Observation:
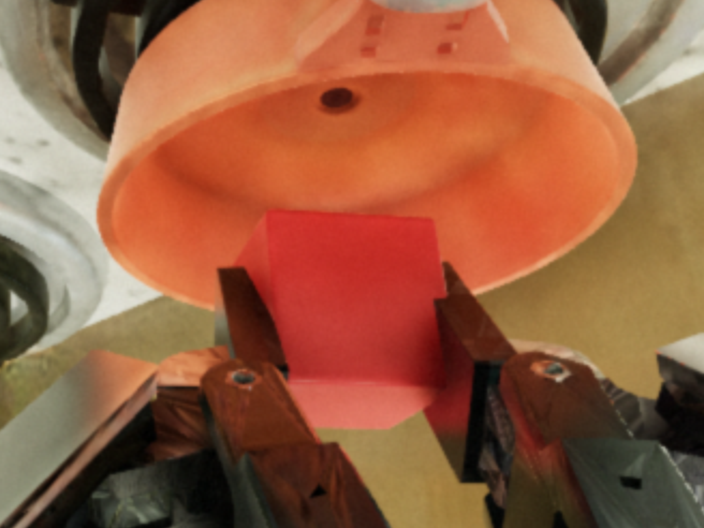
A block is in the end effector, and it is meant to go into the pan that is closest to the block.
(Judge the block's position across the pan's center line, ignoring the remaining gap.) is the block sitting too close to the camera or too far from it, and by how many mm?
too far from the camera, 6.9 mm
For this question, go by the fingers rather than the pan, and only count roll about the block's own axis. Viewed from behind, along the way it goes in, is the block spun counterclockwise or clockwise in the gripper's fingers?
clockwise
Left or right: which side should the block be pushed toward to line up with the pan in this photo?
right
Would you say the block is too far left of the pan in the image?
Yes
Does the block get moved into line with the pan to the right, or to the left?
right
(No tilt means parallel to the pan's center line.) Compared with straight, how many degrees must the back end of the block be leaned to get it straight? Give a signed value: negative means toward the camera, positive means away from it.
-3°
